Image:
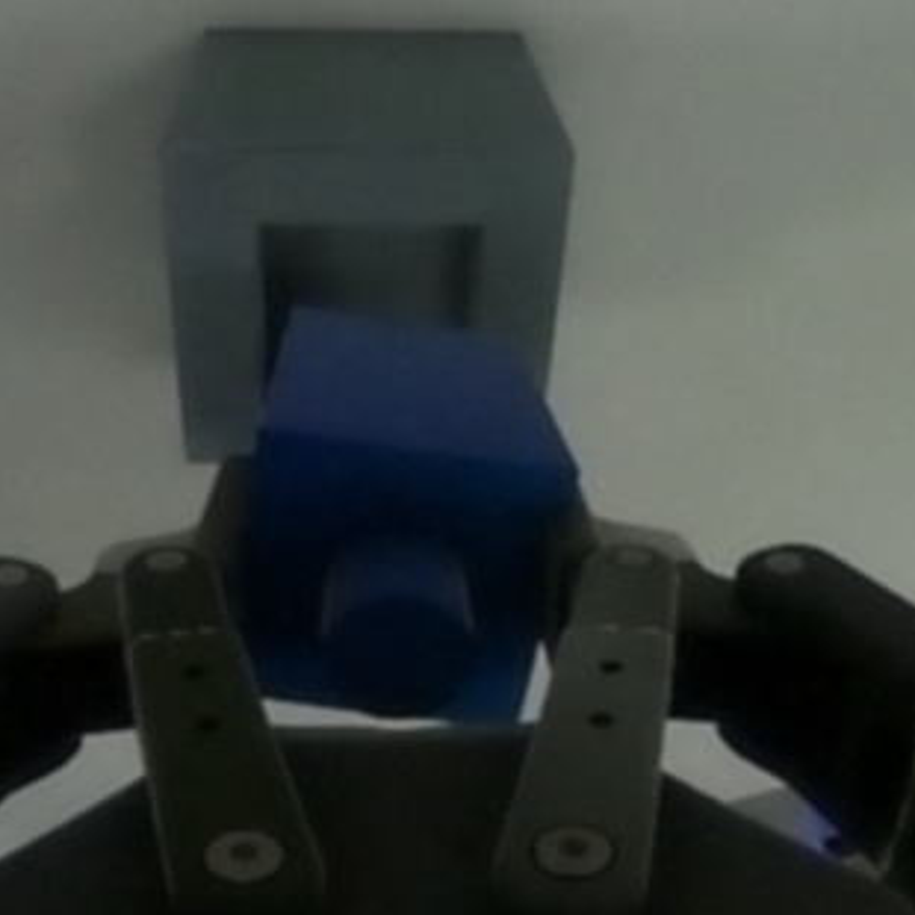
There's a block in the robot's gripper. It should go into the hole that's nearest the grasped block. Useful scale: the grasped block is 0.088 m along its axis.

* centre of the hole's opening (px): (367, 320)
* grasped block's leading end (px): (388, 426)
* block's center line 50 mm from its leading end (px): (392, 533)
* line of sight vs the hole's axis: 34°
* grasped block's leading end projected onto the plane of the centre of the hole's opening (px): (382, 319)
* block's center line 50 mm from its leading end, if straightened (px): (397, 613)
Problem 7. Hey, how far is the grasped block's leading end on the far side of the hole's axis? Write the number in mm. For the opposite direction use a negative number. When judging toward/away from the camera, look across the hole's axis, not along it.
-0.2
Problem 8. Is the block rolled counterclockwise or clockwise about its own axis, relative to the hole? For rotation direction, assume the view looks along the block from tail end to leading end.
clockwise
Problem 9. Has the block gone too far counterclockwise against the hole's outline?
No
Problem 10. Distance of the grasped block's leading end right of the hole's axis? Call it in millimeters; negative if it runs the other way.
3.5
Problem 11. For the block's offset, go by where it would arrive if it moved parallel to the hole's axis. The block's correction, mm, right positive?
-3.5 mm
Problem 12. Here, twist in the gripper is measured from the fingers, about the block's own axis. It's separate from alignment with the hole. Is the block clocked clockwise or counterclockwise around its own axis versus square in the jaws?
clockwise
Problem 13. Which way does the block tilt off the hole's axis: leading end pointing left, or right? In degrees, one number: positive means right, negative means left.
0
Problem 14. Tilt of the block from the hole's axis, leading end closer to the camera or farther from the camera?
farther
